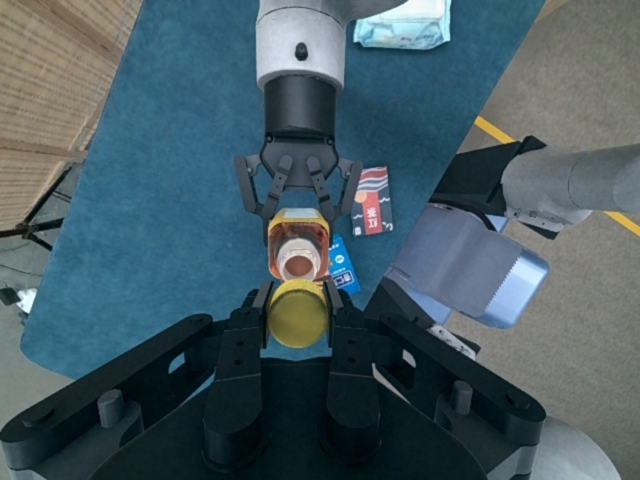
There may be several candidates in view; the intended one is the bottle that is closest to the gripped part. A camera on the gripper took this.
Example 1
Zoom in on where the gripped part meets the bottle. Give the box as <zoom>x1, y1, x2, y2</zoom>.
<zoom>250, 230, 370, 350</zoom>
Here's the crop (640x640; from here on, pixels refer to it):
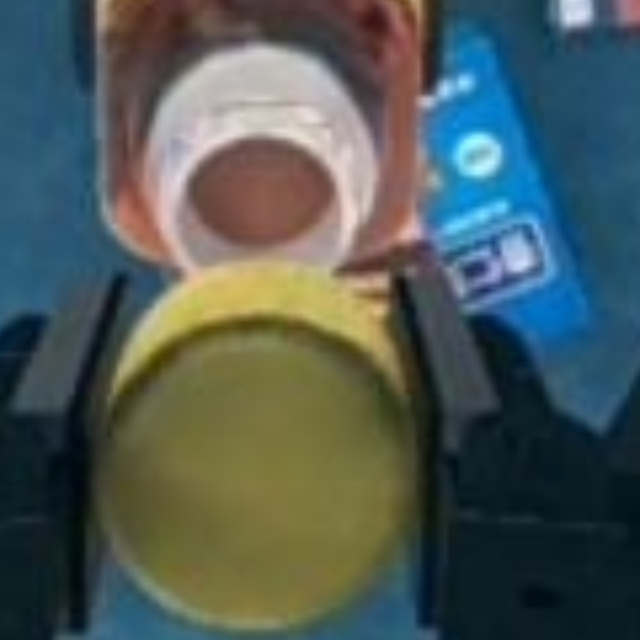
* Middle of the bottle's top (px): (260, 216)
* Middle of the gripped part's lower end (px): (259, 395)
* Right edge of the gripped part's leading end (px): (402, 394)
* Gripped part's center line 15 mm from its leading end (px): (257, 455)
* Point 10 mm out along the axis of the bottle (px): (260, 242)
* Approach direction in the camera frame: [-0.08, -0.20, 0.98]
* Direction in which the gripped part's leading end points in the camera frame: [-0.07, -0.14, 0.99]
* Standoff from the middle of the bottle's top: 32 mm
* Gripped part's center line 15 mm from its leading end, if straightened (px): (258, 464)
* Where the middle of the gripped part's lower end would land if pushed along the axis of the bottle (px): (260, 285)
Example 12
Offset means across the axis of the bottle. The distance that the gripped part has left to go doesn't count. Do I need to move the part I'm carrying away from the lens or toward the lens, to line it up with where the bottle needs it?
I need to move it toward the lens.
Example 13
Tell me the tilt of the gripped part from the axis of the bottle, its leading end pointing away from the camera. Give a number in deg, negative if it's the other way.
4
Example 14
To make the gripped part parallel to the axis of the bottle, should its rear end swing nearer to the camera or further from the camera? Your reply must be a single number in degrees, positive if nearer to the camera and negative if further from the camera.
-4
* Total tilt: 4 deg
